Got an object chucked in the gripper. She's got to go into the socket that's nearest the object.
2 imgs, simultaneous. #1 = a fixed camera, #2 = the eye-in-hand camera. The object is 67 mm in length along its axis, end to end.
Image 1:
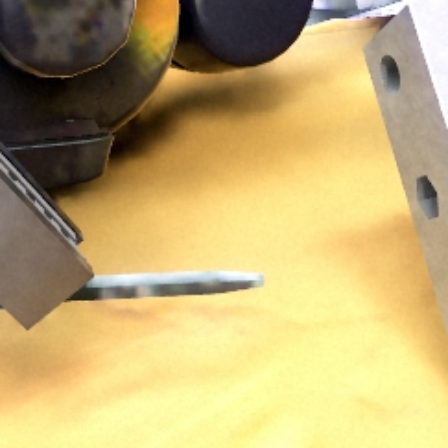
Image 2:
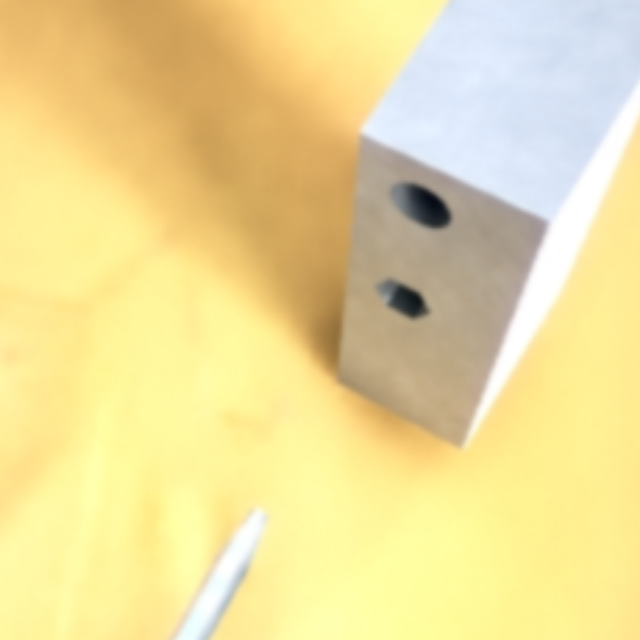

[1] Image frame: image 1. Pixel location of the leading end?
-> (262, 280)
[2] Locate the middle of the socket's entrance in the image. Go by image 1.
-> (427, 197)
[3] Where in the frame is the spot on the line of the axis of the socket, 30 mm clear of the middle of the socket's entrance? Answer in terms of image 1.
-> (269, 234)
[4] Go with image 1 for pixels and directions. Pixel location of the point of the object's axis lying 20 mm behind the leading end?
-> (145, 286)
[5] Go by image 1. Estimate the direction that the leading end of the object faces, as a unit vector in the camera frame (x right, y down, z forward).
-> [0.96, 0.01, 0.28]
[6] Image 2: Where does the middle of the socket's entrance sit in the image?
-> (402, 299)
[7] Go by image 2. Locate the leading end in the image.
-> (259, 513)
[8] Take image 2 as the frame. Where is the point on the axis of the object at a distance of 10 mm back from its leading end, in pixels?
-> (224, 576)
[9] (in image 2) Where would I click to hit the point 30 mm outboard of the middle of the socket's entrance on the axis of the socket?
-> (281, 486)
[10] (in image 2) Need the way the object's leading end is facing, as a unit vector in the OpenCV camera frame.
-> [0.49, -0.77, 0.41]
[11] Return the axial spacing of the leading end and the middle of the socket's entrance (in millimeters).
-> 32.7
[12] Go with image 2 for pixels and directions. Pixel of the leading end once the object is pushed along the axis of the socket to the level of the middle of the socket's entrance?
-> (386, 316)
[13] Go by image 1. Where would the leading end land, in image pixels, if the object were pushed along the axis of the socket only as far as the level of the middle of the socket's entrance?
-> (434, 237)
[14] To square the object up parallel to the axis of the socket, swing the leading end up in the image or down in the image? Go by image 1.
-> up
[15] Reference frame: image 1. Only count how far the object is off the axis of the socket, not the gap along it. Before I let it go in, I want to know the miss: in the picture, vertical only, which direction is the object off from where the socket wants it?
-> Down
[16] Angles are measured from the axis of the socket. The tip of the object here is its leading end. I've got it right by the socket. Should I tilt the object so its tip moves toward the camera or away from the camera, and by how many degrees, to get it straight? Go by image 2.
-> Tip toward the camera, 11°
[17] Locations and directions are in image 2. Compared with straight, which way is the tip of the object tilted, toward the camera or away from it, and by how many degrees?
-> Away from the camera, 11°
